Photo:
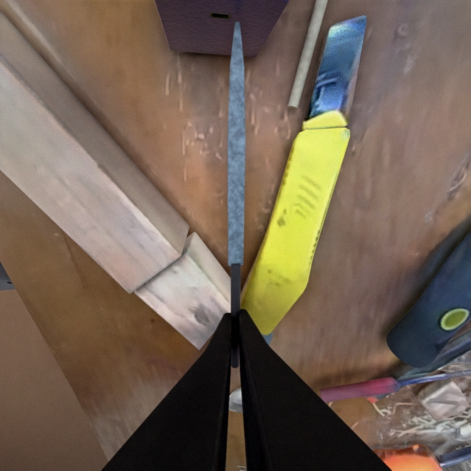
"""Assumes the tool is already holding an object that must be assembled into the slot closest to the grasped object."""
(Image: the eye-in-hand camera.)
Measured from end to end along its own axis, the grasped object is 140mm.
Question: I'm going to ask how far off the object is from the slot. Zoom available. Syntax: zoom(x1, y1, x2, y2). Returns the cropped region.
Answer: zoom(150, 0, 310, 160)
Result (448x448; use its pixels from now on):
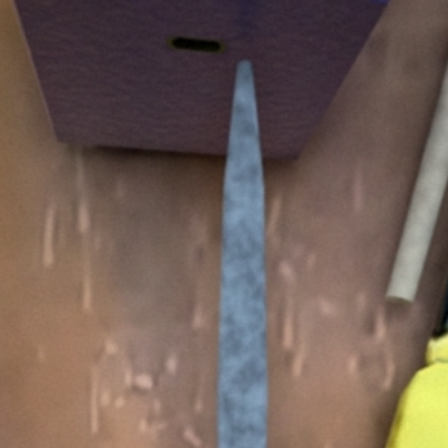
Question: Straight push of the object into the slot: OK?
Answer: No. Swing the object's rear end 3.1 deg farther from the camera, pivoting on its leading end. Move the object 5.6 mm left and 0.5 mm farther from the camera. Then guide it straight in.
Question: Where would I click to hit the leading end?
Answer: [244, 65]
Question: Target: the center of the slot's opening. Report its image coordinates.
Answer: [196, 44]
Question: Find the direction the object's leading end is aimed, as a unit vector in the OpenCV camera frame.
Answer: [0.00, -0.96, -0.29]
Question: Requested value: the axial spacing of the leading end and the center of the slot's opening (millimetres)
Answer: 1.9 mm
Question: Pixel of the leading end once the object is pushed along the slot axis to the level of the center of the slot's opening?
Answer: [244, 44]
